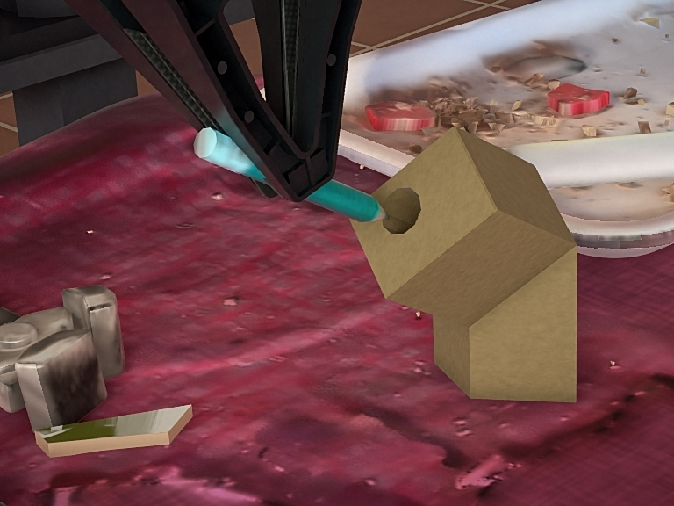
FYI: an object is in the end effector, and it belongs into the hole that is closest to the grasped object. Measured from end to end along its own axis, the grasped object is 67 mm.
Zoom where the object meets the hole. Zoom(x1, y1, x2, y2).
zoom(330, 150, 460, 280)
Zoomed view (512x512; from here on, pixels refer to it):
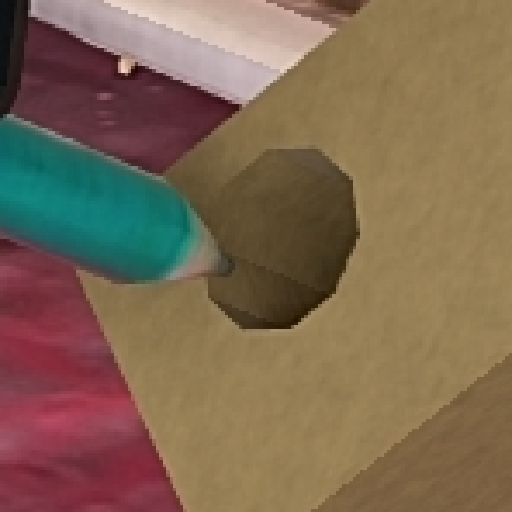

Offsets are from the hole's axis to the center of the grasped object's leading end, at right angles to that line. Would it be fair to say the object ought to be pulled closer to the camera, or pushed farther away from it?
pulled

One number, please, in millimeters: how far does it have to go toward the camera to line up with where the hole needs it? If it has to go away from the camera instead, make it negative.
+2 mm

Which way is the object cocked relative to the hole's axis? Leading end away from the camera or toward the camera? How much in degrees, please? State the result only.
Toward, 1°

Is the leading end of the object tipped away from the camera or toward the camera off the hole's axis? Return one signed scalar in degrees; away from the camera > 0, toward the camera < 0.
-1

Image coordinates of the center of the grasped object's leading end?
(228, 268)

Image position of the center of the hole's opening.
(279, 238)

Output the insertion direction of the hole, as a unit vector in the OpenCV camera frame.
[0.61, 0.22, 0.76]

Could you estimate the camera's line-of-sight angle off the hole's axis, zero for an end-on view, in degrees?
39°

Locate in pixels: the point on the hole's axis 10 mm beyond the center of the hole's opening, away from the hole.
(185, 199)

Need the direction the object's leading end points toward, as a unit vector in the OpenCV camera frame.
[0.63, 0.24, 0.74]

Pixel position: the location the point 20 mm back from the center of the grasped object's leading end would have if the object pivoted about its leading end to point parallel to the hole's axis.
(35, 190)

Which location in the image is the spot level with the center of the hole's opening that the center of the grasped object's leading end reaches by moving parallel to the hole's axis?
(236, 271)
